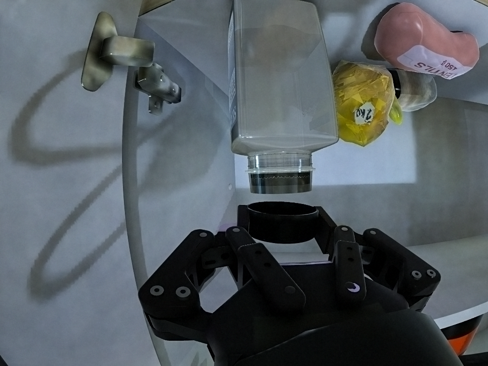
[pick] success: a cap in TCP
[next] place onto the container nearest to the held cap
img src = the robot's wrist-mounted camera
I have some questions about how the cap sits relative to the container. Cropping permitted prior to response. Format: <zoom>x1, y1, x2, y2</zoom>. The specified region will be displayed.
<zoom>250, 130, 380, 260</zoom>
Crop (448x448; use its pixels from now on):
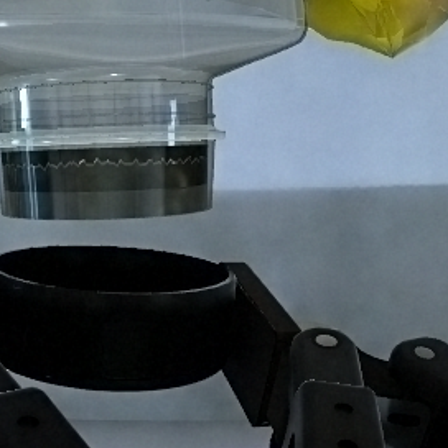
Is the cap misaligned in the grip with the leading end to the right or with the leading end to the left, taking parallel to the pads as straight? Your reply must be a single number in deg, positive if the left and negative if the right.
0
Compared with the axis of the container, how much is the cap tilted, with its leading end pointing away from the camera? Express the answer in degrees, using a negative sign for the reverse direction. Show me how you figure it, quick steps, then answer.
Leading end at (111, 265)
10 mm back along its center line: (108, 310)
If it were straight, that would be at (111, 310)
The difference has a component of 0.3 px further from the camera
At about 0.96 px/mm, that's 0.3 / 0.96 = 0.3 mm
Its back end leans asin(0.3 / 10) = 2° that way, so its leading end points nearer to the camera
Answer: -2
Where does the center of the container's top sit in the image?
(106, 210)
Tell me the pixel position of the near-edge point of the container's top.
(106, 220)
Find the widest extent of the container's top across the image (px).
212
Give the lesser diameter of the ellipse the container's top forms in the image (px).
18
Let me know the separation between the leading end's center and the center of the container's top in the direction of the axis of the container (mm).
11.3
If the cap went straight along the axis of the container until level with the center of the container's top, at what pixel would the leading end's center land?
(109, 214)
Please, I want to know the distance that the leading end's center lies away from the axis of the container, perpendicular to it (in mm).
10.6
